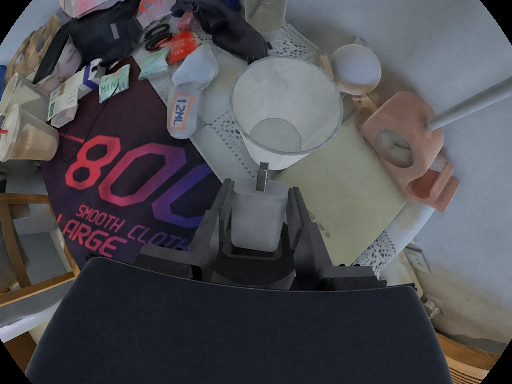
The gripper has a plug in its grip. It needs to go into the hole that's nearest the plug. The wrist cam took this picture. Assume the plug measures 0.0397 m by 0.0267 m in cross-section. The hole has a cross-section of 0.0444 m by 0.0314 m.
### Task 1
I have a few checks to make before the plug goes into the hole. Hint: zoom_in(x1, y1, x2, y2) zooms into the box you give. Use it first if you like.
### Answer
zoom_in(140, 120, 300, 280)
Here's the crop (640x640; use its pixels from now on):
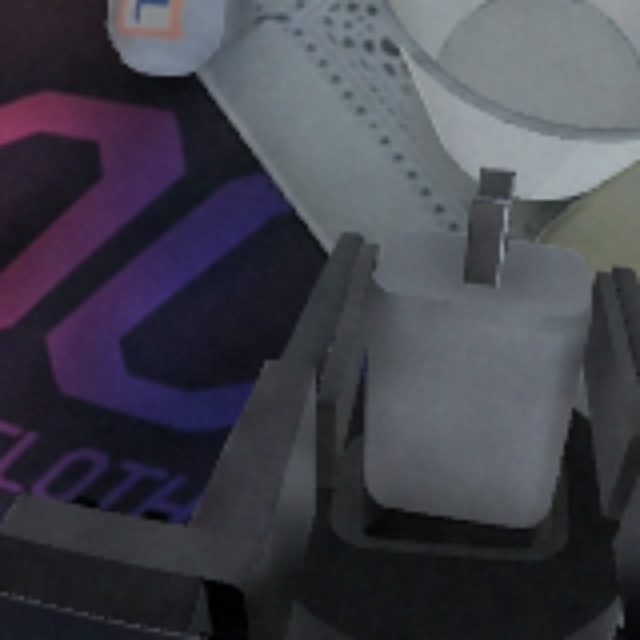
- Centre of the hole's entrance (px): (452, 491)
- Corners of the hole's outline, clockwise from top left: (363, 436), (547, 451), (552, 551), (343, 535)

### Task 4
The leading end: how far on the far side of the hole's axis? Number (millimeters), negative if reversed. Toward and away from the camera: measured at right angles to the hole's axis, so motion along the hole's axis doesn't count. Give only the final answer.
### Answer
-1.9

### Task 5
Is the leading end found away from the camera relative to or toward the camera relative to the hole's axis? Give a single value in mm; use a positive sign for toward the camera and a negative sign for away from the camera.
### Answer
+1.9

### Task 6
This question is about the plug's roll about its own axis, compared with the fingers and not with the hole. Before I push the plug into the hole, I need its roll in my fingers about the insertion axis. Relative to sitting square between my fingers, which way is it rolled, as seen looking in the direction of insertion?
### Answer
Clockwise
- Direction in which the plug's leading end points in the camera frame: [-0.08, 0.85, 0.52]

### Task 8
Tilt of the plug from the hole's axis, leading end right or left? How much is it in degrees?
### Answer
Left, 1.1°
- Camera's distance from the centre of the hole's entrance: 18.5 cm
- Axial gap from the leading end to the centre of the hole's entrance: 6.1 mm
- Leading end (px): (461, 479)

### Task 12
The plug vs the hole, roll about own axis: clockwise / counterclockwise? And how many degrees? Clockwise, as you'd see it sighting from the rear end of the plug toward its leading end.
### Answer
Clockwise, 5.1°

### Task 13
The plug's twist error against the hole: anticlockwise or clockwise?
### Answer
The twist error is clockwise.
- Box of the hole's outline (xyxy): [343, 436, 552, 551]
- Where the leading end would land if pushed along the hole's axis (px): (459, 498)
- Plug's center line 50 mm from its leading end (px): (483, 284)

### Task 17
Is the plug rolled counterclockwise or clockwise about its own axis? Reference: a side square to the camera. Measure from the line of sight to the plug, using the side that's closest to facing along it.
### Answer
Clockwise
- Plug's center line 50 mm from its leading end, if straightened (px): (478, 286)
